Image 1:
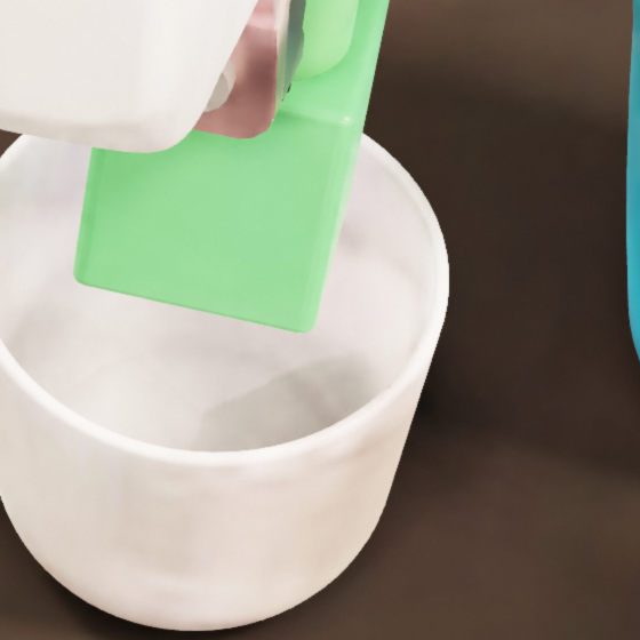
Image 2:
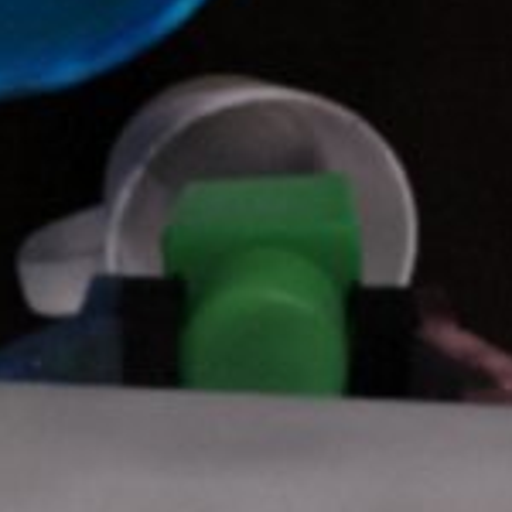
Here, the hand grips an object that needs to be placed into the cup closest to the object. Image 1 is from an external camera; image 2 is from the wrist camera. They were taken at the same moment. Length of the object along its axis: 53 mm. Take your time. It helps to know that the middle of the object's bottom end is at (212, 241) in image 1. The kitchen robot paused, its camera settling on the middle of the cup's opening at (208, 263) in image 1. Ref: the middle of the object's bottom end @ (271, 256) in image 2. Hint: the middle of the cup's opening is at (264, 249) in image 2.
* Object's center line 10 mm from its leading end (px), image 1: (223, 180)
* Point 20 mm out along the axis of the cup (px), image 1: (214, 169)
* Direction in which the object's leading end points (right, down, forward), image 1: [-0.21, 0.76, 0.61]
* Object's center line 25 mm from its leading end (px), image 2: (267, 301)
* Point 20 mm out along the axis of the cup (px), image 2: (290, 284)
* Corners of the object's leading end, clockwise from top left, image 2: (182, 180), (350, 171), (358, 330), (196, 336)
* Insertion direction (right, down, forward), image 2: [-0.19, -0.24, 0.95]
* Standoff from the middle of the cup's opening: 5 mm
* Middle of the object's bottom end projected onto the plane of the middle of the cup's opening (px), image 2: (264, 247)
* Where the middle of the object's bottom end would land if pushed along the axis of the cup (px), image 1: (210, 265)
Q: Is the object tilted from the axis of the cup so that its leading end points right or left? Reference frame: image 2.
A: Right
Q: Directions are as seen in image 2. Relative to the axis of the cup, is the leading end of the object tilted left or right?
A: Right
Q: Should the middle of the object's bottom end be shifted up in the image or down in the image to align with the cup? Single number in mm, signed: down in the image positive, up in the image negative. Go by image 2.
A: 0
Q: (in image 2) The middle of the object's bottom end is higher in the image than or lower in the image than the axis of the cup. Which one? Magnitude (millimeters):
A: 0 mm
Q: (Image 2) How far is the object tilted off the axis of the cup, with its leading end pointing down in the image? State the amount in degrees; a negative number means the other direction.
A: 1
